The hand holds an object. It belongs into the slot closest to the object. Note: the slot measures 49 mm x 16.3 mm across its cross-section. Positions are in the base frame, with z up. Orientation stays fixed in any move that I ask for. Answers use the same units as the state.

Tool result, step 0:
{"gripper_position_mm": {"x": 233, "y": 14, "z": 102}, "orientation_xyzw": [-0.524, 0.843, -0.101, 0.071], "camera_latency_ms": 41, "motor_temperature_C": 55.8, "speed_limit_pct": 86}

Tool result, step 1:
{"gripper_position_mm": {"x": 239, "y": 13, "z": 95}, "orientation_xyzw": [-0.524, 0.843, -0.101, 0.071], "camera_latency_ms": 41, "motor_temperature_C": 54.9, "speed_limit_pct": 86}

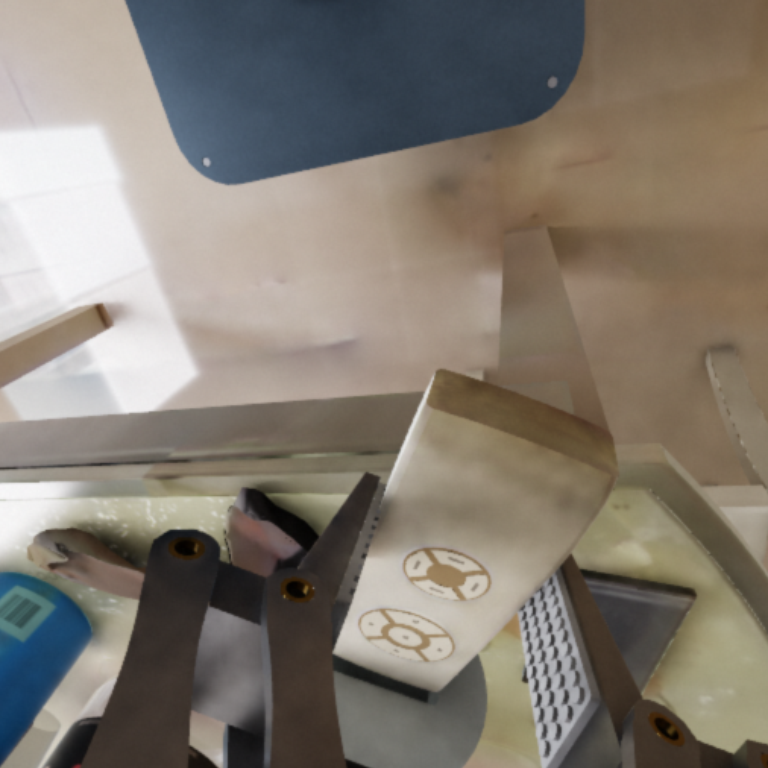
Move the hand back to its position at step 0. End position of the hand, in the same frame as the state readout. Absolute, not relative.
{"x": 233, "y": 14, "z": 102}

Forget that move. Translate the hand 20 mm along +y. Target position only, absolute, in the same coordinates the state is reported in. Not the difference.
{"x": 239, "y": 33, "z": 95}
